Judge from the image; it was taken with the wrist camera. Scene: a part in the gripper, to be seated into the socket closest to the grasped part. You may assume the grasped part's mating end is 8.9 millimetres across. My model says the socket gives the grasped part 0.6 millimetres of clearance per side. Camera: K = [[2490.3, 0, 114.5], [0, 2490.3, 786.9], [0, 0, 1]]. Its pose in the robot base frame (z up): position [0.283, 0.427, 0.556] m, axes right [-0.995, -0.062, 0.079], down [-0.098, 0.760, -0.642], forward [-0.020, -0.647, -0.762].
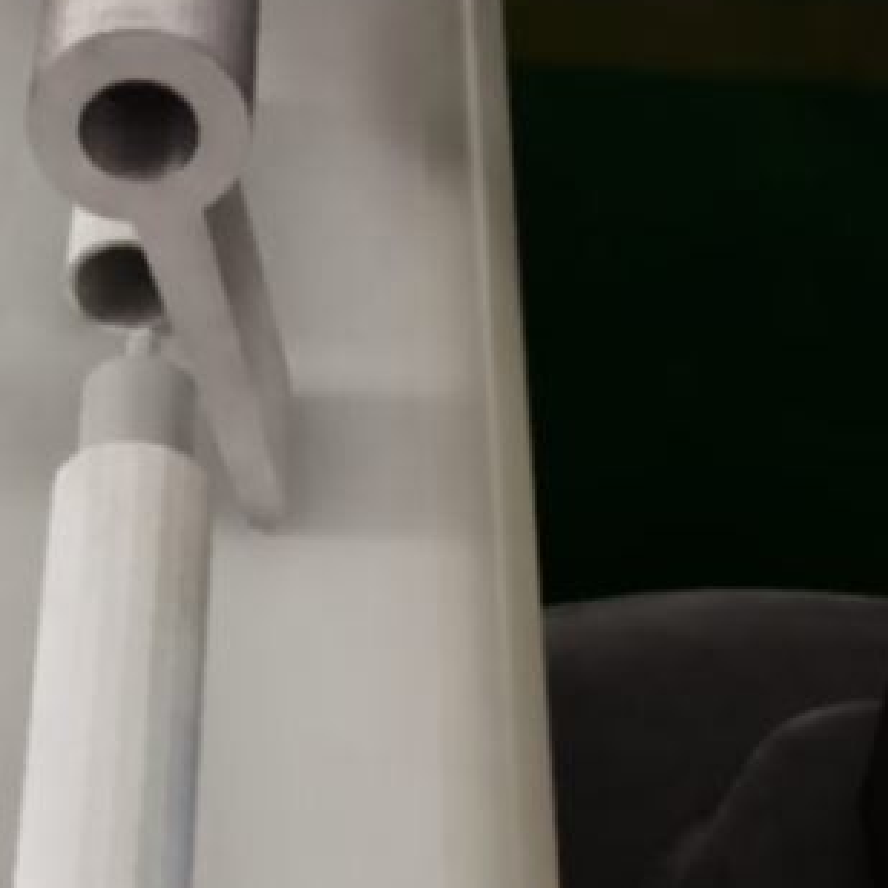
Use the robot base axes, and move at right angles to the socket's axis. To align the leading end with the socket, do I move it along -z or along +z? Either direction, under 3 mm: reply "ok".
ok
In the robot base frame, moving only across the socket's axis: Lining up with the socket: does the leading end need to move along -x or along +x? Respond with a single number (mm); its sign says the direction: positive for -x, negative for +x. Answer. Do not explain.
-2
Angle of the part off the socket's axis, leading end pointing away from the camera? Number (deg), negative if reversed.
-8.6
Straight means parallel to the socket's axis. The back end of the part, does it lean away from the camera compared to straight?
Yes
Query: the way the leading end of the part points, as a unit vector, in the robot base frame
[0.01, -0.99, 0.15]
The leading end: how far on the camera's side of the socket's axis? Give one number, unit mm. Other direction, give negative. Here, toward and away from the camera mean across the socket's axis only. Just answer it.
-2
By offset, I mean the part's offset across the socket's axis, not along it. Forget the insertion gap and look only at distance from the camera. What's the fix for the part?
Move it toward the camera.
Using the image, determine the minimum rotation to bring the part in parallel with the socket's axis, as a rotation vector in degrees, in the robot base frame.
[9, 0, -1]
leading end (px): (145, 333)
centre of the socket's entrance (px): (138, 132)
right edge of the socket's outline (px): (199, 137)
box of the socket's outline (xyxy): [78, 80, 198, 182]
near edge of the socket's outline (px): (143, 79)
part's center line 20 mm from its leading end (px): (130, 535)
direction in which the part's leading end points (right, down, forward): [0.06, -0.85, 0.52]
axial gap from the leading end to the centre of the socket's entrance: 24 mm
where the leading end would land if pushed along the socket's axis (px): (160, 154)
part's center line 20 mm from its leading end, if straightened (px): (130, 508)
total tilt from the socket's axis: 8.7°
